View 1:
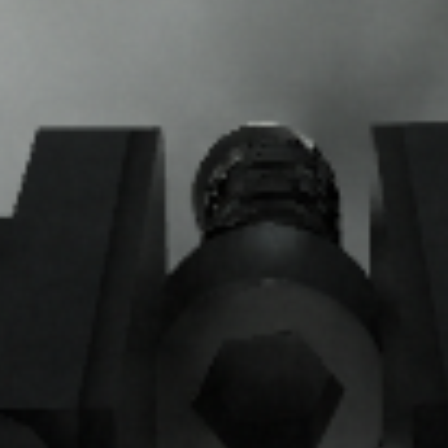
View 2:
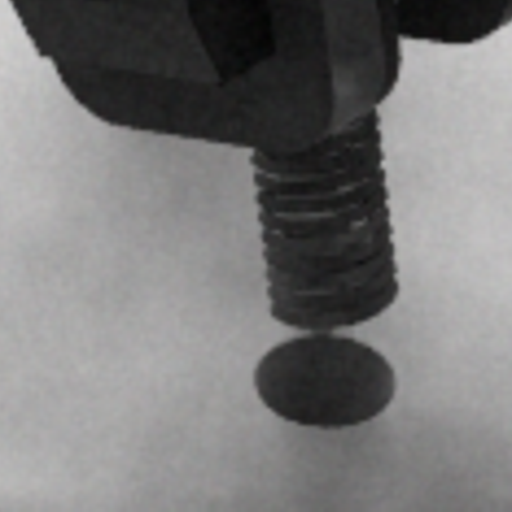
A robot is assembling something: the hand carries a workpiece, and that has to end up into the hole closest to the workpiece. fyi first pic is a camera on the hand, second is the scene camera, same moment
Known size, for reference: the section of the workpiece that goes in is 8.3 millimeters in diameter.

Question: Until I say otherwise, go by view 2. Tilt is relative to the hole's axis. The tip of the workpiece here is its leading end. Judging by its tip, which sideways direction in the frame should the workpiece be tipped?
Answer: Left
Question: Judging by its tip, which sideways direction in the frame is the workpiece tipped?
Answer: Right
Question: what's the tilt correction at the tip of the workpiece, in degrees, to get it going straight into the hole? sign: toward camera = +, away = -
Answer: -14°
